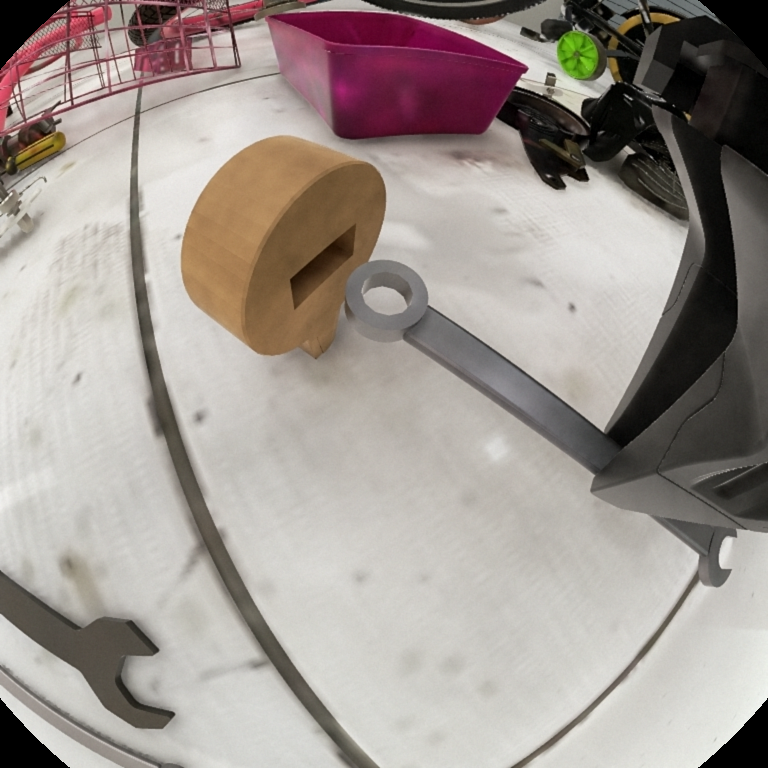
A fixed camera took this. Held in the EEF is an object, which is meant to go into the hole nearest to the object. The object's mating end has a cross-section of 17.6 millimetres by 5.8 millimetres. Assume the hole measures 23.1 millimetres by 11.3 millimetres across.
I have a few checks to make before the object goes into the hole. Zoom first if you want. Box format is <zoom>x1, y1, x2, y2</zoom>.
<zoom>250, 90, 660, 500</zoom>
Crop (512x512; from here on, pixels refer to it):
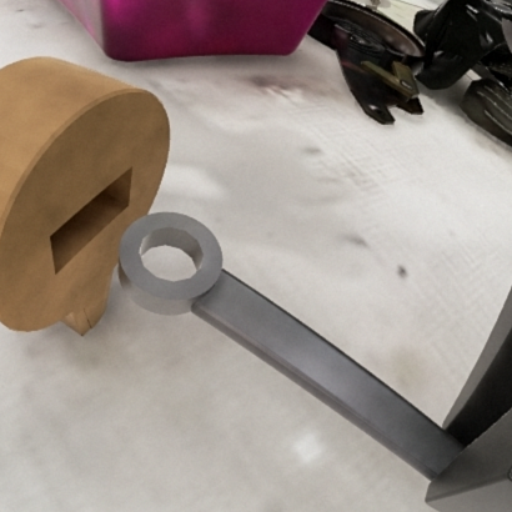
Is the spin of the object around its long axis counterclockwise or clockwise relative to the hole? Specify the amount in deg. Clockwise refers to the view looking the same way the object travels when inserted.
Counterclockwise, 4°
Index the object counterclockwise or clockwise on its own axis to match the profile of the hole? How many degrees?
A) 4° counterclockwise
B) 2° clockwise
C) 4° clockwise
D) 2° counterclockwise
C
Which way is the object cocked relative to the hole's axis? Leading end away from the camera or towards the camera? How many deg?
Towards, 3°
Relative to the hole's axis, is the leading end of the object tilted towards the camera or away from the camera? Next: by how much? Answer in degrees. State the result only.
Towards, 3°
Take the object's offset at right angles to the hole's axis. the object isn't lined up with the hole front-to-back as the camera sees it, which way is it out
forward, toward the camera
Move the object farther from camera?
Yes
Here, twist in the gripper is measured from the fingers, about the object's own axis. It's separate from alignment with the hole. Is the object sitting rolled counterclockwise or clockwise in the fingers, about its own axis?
Counterclockwise
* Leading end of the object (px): (127, 236)
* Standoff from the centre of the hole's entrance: 0.87 cm
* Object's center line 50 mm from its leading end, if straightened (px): (368, 396)
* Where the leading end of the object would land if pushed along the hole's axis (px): (89, 214)
